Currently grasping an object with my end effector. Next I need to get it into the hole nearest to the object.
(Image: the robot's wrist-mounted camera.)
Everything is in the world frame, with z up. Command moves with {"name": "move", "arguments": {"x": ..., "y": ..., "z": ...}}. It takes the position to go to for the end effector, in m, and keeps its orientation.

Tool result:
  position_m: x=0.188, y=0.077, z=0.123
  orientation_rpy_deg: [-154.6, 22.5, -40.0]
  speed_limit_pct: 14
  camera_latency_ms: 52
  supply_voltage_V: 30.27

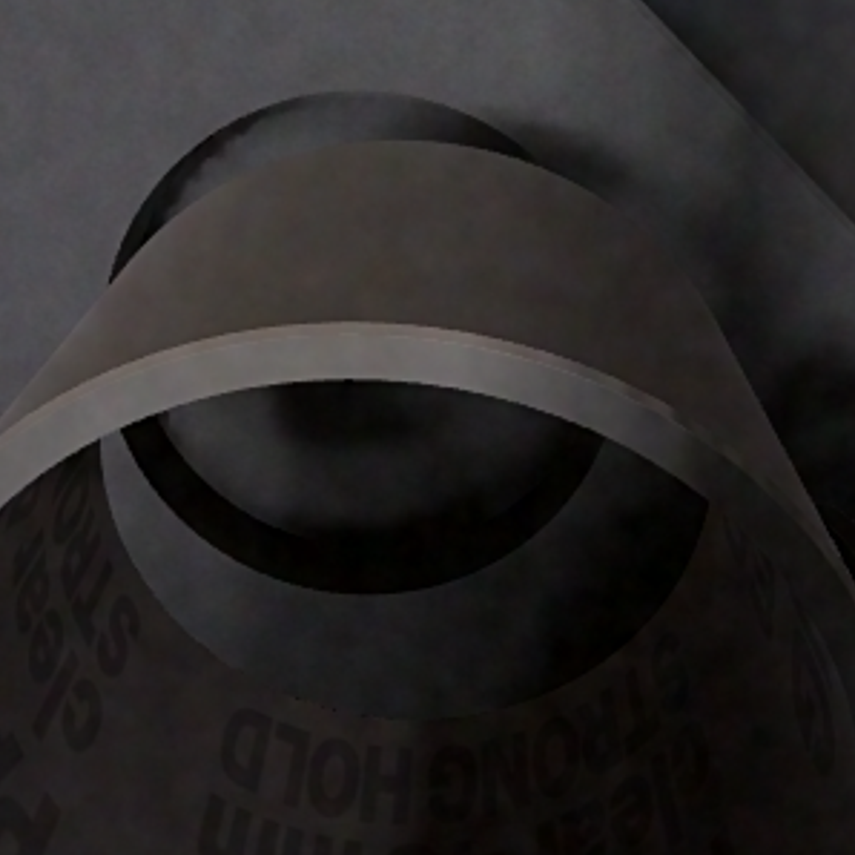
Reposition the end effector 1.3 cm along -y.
{"name": "move", "arguments": {"x": 0.188, "y": 0.064, "z": 0.123}}
